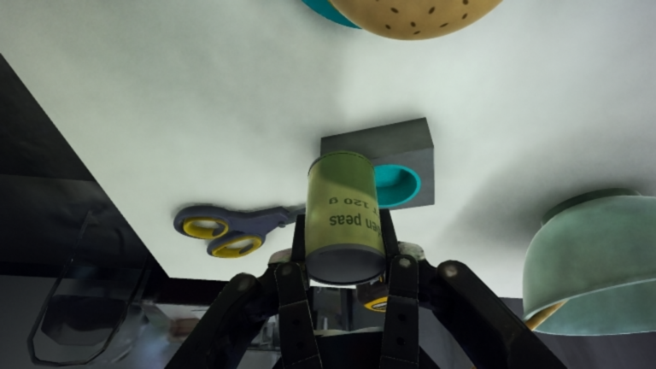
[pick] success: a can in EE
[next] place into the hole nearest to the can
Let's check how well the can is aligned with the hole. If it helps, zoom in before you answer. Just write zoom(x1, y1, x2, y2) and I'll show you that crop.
zoom(210, 30, 500, 320)
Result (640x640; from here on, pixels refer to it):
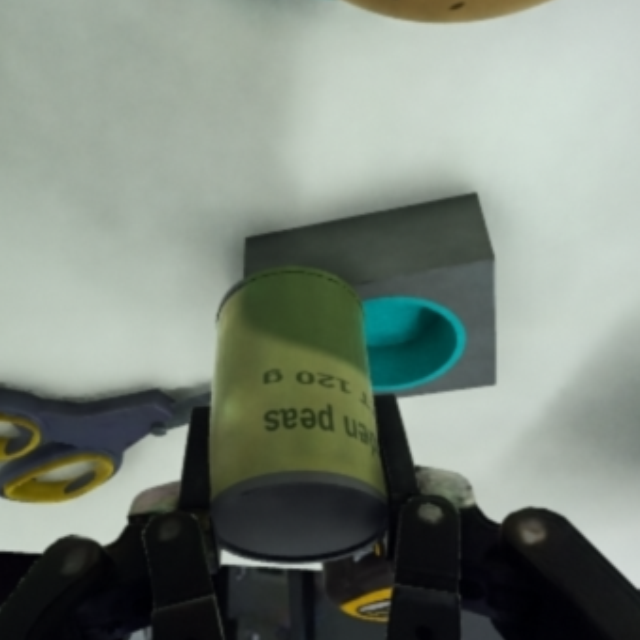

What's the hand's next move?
Tilt the can's back end 2.3° away from the camera, pivoting on its leading end. Move the can 0.028 m right and 0.026 m away from the camera. Then push it straight in.
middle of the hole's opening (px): (387, 348)
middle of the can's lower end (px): (290, 321)
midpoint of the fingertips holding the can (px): (293, 426)
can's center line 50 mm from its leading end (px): (299, 477)
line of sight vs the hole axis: 53.7°
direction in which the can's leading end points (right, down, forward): [-0.01, -0.77, 0.64]
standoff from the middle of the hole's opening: 0.007 m
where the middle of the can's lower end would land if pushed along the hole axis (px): (290, 301)
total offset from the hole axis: 0.039 m
